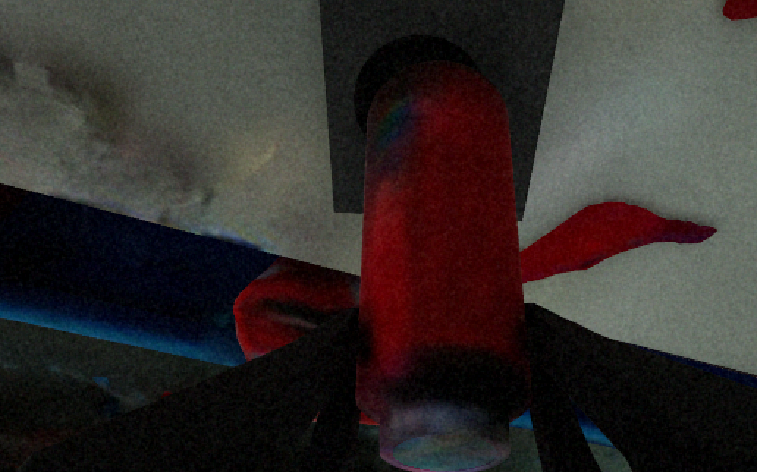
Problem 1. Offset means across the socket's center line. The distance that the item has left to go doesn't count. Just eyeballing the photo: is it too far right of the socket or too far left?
It's too far right.

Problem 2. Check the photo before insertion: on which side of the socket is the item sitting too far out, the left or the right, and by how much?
The right, 6.2 mm

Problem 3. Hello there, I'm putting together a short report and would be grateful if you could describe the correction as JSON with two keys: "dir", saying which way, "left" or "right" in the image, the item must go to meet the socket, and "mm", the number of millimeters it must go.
{"dir": "left", "mm": 6.2}

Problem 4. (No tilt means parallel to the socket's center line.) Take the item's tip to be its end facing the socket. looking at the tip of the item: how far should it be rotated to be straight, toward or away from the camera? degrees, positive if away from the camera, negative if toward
+12.9°

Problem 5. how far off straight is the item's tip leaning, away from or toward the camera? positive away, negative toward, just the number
-12.9°

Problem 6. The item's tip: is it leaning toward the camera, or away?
toward
